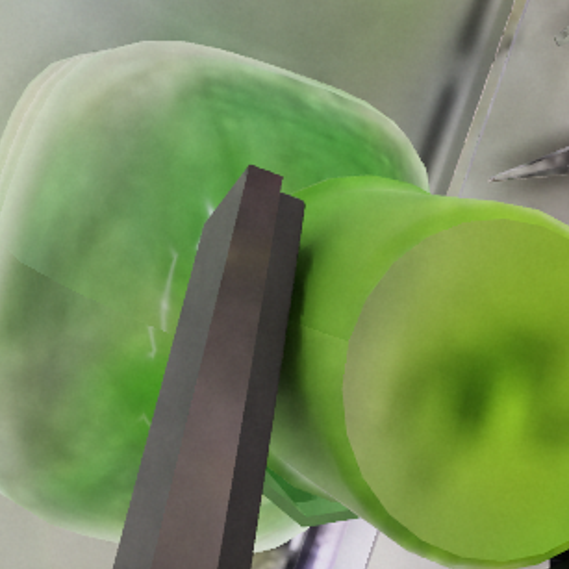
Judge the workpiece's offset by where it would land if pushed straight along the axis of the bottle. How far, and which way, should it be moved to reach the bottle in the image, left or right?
5.3 mm right

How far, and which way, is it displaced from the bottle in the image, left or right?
5.3 mm left

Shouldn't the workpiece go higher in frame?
No

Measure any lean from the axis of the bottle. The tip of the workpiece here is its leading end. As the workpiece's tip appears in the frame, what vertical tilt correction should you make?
Tip tilted up

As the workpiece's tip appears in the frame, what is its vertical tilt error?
Tip tilted down

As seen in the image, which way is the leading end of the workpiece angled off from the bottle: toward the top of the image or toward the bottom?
bottom
